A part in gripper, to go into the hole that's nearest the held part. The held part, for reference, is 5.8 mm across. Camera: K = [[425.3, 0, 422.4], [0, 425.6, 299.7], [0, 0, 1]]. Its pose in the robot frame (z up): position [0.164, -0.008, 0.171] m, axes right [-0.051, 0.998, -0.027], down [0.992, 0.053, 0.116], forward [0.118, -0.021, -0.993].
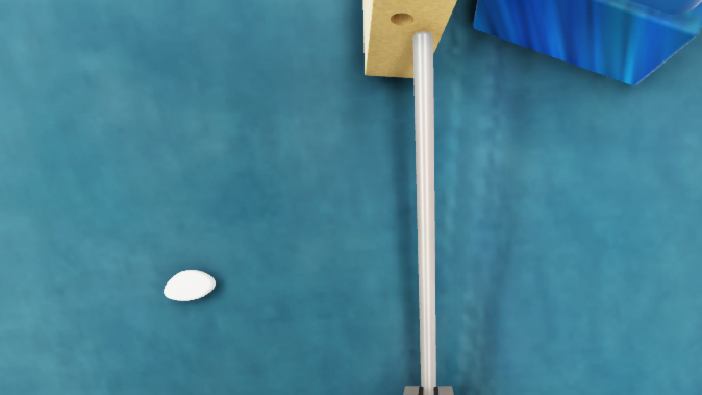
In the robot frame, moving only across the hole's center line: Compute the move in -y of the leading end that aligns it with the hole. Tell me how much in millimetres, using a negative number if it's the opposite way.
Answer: 5.8

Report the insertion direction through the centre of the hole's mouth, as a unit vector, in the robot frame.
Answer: [-1.00, -0.06, 0.00]

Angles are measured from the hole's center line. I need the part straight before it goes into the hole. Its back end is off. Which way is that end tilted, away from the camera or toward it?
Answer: Away from the camera.

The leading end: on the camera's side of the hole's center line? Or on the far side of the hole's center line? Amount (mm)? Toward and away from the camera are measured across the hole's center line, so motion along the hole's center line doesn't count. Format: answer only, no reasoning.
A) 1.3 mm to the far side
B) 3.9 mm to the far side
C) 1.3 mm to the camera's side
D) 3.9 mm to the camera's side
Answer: B

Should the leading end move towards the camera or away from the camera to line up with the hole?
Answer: Towards

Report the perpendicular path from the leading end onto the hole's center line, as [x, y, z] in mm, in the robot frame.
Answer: [0.3, -5.8, 4.2]

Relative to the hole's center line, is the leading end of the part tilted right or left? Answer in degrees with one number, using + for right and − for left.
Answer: -1
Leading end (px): (423, 34)
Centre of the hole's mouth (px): (402, 19)
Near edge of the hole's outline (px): (401, 12)
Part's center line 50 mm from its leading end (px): (425, 208)
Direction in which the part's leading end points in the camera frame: [-0.02, -0.97, -0.25]
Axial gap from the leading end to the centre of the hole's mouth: 2.0 mm
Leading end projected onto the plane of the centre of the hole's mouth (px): (422, 26)
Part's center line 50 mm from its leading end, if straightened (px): (424, 208)
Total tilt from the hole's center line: 8 deg
